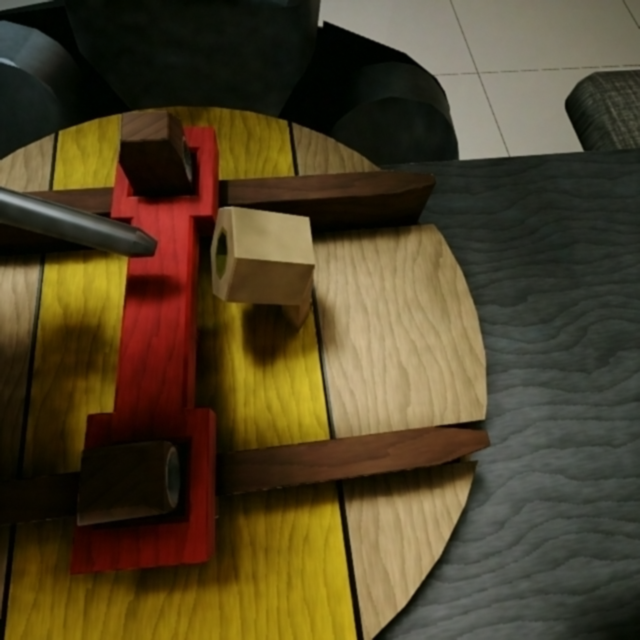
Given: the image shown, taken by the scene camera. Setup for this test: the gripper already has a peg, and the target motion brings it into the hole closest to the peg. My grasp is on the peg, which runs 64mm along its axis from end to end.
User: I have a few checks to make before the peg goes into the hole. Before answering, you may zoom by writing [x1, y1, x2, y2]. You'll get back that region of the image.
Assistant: [30, 90, 360, 420]
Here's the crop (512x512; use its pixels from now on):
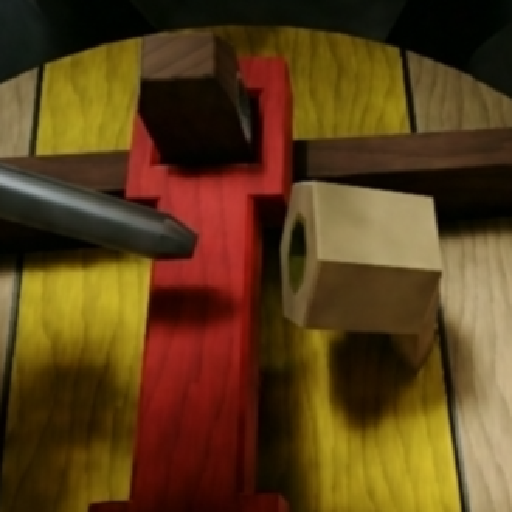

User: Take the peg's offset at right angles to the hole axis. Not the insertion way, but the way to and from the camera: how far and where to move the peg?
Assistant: 3.0 mm farther from the camera

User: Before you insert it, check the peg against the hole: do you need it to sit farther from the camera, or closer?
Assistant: Farther

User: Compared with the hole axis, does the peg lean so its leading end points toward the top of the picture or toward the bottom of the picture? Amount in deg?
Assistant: Down, 11.5°

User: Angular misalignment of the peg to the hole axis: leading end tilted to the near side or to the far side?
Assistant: Near side

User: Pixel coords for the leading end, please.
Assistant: (195, 246)

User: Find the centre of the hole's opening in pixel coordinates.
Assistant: (296, 253)

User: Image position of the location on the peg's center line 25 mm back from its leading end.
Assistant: (14, 194)

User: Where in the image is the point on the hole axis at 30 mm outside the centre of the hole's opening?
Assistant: (99, 234)

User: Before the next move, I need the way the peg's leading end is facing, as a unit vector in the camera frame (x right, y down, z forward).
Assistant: [0.90, 0.24, 0.36]

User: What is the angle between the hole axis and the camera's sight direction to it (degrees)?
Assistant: 76.6°

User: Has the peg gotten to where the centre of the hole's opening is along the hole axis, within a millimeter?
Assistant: No

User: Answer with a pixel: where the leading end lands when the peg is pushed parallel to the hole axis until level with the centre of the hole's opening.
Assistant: (301, 256)
